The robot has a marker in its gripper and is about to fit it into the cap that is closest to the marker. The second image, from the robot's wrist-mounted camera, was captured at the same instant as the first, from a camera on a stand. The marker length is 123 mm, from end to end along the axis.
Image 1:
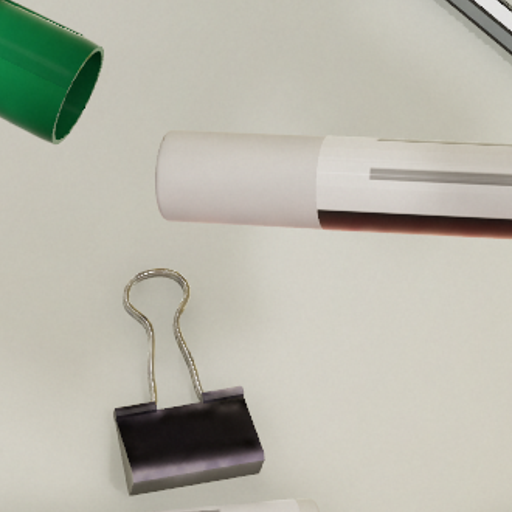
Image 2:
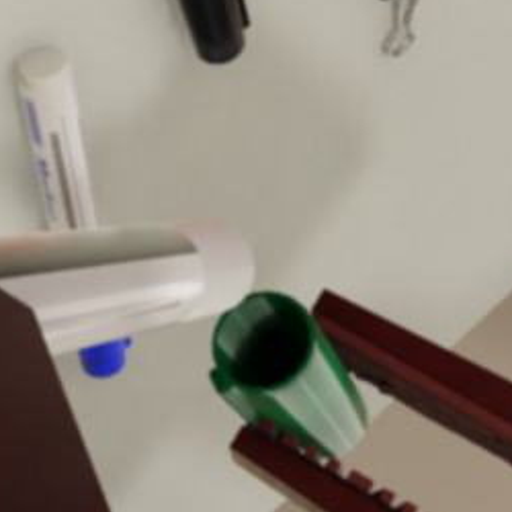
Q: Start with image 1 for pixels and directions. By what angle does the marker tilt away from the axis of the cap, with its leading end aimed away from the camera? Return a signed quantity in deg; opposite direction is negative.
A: 6
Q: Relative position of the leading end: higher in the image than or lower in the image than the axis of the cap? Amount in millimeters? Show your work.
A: Leading end at (165, 175), cap at (78, 95)
Gap along the axis ≈ 15.8 mm
Pushed straight in, it lands at (70, 128)
Its miss has a component of 33.1 px down in the image
Scale that way ≈ 6.83 px/mm
Offset = 33.1 / 6.83 = 4.8 mm
Final answer: Lower, 4.8 mm
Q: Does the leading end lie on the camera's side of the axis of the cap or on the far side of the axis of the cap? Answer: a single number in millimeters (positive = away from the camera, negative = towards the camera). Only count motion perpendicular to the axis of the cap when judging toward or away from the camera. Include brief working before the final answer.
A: Image 1: leading end at (165, 175), cap at (78, 95)
Image 2: leading end at (211, 266), cap at (262, 341)
Let g be the gap along the axis, d the offset away from image 1's camera, and s the offset downward in image 1
s ≈ 4.8 mm
In image 1 it looks 16.5 mm out along the axis: 0.98 g + 0.22 d = 16.5
In image 2 it looks 12.8 mm out along the axis: 0.41 g + 0.76 d + 0.5 s = 12.8
Solving: g = 15.7 mm, d = 5.2 mm
Final answer: 5.2
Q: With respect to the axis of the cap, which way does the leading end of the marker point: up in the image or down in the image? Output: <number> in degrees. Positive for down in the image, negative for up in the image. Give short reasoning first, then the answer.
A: Leading end at (165, 175)
30 mm back along its center line: (367, 184)
If it were straight, that would be at (350, 265)
The difference has a component of 80.0 px up in the image
At about 6.97 px/mm, that's 80.0 / 6.97 = 11.5 mm
Its rear end leans asin(11.5 / 30) = 23° that way, so its leading end points down in the image
Final answer: 23
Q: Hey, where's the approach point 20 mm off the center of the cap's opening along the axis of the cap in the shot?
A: (200, 154)
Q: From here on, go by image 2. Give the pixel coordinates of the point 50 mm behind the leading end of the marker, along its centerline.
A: (78, 288)
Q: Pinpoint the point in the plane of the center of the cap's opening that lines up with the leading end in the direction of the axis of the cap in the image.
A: (241, 303)
